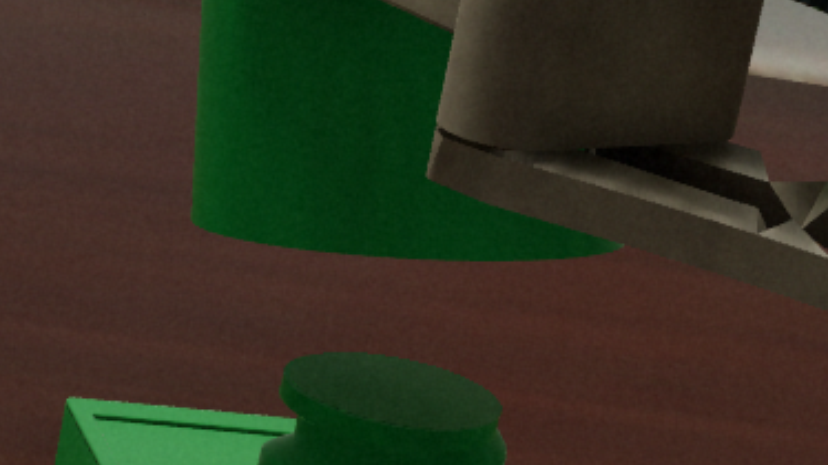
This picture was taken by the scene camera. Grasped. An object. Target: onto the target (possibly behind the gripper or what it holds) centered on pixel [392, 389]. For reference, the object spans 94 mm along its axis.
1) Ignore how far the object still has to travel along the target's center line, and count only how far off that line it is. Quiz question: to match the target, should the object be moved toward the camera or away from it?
Toward it
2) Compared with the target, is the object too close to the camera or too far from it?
Too far
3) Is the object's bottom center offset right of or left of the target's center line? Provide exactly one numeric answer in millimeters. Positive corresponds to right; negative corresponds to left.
-1
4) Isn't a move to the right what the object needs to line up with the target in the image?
Yes
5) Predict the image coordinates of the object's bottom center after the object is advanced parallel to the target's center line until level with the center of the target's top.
(378, 380)
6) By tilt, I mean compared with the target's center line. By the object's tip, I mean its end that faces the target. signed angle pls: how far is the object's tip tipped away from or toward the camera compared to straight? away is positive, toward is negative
-8°
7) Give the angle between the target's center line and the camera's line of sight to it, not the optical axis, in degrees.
72 degrees
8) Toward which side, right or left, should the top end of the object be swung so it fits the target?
right
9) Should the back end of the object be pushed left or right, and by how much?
Right, 8°
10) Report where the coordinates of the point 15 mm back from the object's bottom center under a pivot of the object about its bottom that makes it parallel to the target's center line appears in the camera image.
(437, 81)
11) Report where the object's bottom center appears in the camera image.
(408, 229)
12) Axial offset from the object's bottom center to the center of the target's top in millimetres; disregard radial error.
16 mm
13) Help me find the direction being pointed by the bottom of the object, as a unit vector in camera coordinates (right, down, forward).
[-0.06, 0.99, 0.12]
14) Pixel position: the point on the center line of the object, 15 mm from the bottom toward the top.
(416, 75)
